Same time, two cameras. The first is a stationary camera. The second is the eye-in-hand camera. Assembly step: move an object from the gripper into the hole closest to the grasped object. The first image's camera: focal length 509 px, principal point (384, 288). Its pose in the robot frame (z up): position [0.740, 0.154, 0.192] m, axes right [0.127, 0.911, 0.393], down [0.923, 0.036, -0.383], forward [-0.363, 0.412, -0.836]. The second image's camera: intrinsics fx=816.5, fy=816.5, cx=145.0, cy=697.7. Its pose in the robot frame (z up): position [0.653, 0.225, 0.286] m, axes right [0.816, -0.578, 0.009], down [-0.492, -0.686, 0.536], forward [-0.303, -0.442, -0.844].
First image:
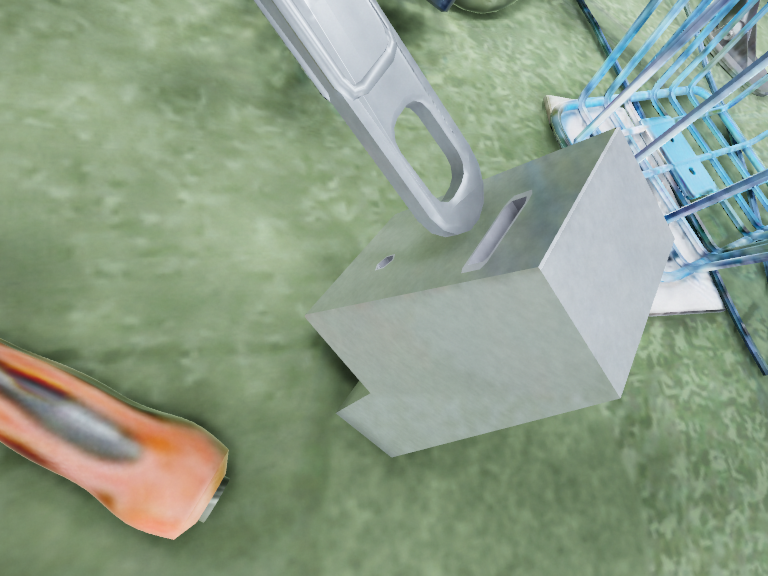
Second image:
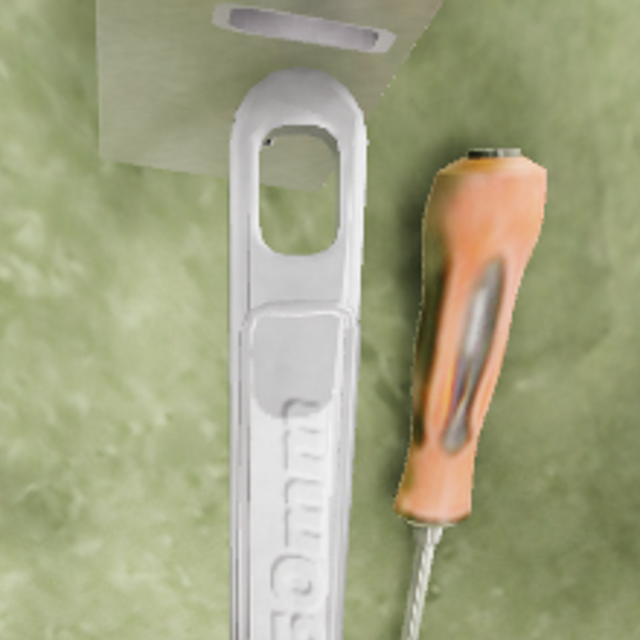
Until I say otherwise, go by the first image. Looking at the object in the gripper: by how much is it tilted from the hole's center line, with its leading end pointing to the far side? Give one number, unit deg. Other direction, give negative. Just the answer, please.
8

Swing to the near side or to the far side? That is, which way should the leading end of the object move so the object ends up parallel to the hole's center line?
Near side

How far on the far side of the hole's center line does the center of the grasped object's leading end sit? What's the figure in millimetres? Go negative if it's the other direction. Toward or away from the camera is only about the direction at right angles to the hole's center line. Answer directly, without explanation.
2

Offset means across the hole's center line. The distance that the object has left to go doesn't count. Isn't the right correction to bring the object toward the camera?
Yes

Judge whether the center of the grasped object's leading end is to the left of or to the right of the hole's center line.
Left

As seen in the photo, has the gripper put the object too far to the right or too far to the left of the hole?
It has put it too far to the left.
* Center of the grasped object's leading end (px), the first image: (472, 221)
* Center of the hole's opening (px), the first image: (498, 229)
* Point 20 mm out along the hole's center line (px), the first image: (452, 156)
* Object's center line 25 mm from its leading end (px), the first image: (413, 134)
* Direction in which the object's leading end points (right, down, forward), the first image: [0.58, 0.67, 0.46]
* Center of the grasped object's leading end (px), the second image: (298, 72)
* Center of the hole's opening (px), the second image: (303, 29)
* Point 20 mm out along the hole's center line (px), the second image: (284, 160)
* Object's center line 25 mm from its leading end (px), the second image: (294, 225)
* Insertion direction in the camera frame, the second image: [0.12, -0.97, -0.21]
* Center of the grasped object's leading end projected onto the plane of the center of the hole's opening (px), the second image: (302, 45)
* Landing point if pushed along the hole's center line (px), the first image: (481, 235)

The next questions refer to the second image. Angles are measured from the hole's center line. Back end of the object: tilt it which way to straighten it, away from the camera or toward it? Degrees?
Away from the camera, 3°

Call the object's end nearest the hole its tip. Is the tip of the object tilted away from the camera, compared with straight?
Yes
